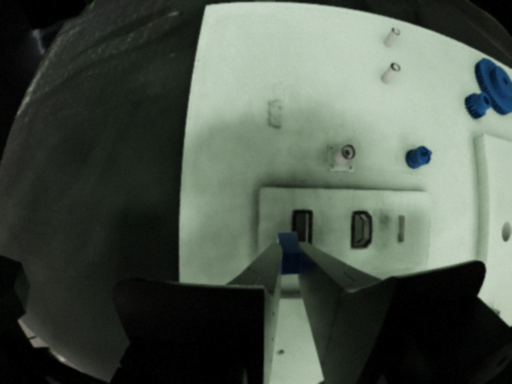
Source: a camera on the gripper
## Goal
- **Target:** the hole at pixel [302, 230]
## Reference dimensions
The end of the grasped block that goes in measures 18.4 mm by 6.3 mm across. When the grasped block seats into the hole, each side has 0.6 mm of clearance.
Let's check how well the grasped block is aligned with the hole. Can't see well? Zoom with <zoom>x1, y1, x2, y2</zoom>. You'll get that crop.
<zoom>220, 170, 340, 290</zoom>
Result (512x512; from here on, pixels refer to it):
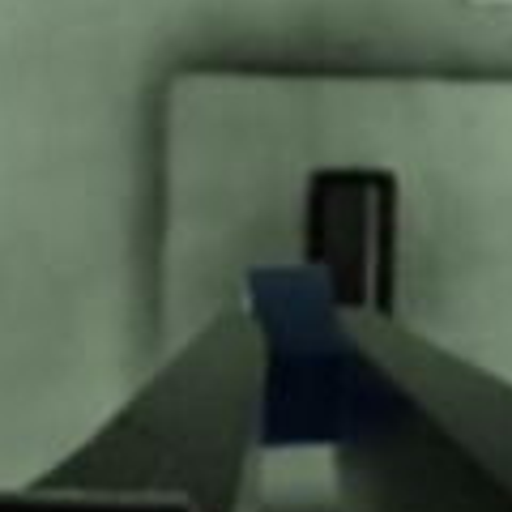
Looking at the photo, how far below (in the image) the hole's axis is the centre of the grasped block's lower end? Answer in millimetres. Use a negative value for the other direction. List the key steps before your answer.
Leading end at (277, 331), hole at (350, 258)
Gap along the axis ≈ 9.3 mm
Pushed straight in, it lands at (272, 321)
Its miss has a component of 61.3 px down in the image
Scale that way ≈ 7.41 px/mm
Offset = 61.3 / 7.41 = 8.3 mm
Answer: 8.3
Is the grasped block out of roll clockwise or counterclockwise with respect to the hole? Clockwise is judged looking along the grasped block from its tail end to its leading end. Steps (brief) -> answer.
Across its leading end, its midline runs from (252, 332) to (302, 330)
Matched to the hole, that would run from (252, 331) to (302, 332)
So it's rolled about 3° counterclockwise
Answer: counterclockwise
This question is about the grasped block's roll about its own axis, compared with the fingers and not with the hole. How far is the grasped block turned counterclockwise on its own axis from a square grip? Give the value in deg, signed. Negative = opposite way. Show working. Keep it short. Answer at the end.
Across its leading end, its midline runs from (252, 332) to (302, 330)
Square in the fingers, that would run from (252, 332) to (302, 331)
So it's rolled about 1° counterclockwise
Answer: 1
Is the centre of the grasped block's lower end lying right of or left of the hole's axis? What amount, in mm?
left, 10.4 mm
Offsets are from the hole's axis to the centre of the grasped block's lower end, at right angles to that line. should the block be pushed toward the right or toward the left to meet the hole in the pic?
toward the right
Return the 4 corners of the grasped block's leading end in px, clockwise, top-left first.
(251, 260), (302, 258), (302, 400), (252, 401)
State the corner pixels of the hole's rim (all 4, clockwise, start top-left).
(324, 185), (379, 186), (375, 330), (320, 330)
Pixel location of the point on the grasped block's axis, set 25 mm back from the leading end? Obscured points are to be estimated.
(299, 395)
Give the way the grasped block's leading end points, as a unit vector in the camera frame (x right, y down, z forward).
[0.03, -0.03, 1.00]
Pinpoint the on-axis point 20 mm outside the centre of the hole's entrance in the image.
(375, 272)
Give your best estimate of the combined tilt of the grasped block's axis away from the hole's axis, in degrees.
6°
